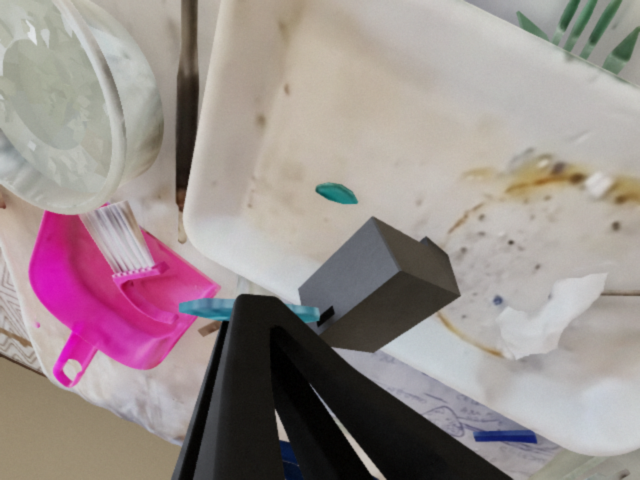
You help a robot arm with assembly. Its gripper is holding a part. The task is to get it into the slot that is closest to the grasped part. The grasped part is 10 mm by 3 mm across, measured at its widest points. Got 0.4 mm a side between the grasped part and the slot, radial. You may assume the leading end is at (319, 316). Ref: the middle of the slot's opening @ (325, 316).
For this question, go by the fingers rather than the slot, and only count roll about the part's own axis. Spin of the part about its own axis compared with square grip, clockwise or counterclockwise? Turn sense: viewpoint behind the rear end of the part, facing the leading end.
clockwise
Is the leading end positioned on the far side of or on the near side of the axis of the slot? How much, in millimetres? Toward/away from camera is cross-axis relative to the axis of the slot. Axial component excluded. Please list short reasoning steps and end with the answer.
Leading end at (319, 316), slot at (325, 316)
Gap along the axis ≈ 3.0 mm
Pushed straight in, it lands at (325, 317)
Its miss has a component of 0.2 px to the near side
Scale that way ≈ 1.61 px/mm
Offset = 0.2 / 1.61 = 0.1 mm
=> near side, 0.1 mm
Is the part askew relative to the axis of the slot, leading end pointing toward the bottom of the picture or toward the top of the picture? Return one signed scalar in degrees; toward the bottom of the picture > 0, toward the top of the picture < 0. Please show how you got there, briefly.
Leading end at (319, 316)
50 mm back along its center line: (183, 306)
If it were straight, that would be at (187, 287)
The difference has a component of 19.3 px toward the bottom of the picture
At about 3.66 px/mm, that's 19.3 / 3.66 = 5.3 mm
Its rear end leans asin(5.3 / 50) = 6° that way, so its leading end points toward the top of the picture
=> -6
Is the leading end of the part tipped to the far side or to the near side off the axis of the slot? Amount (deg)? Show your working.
Leading end at (319, 316)
50 mm back along its center line: (183, 306)
If it were straight, that would be at (187, 287)
The difference has a component of 1.0 px to the near side
At about 0.87 px/mm, that's 1.0 / 0.87 = 1.1 mm
Its rear end leans asin(1.1 / 50) = 1° that way, so its leading end points to the far side
=> far side, 1°
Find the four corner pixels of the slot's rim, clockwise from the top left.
(315, 319), (332, 305), (334, 313), (317, 327)
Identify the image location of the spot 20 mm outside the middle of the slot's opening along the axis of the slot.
(282, 307)
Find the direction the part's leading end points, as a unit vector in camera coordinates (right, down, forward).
[0.77, 0.22, 0.60]
